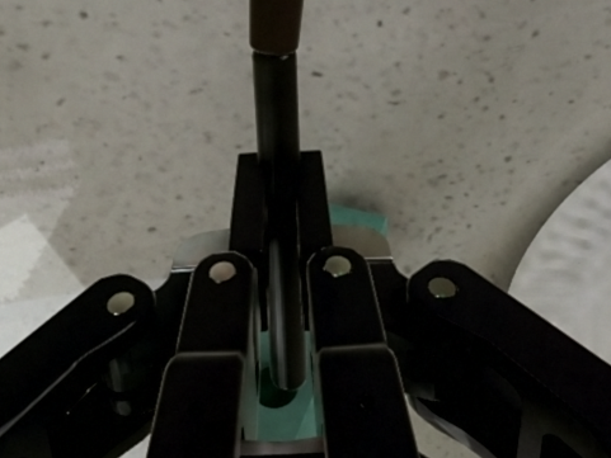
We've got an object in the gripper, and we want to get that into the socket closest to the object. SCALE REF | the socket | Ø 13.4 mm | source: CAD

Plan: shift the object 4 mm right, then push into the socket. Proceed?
Not yet. That move goes the wrong way. Move the object 4 mm left. Then guide it straight in.
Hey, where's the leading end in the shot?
(289, 377)
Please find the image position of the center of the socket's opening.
(275, 386)
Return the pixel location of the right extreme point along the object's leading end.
(307, 376)
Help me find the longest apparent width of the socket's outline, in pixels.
47 px
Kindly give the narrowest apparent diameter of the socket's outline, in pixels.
43 px
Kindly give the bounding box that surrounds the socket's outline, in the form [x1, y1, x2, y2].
[251, 365, 298, 408]
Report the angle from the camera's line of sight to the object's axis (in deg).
40 degrees
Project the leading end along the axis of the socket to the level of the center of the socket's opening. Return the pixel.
(289, 384)
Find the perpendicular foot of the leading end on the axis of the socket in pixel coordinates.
(274, 379)
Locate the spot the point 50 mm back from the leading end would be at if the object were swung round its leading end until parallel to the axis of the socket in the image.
(283, 231)
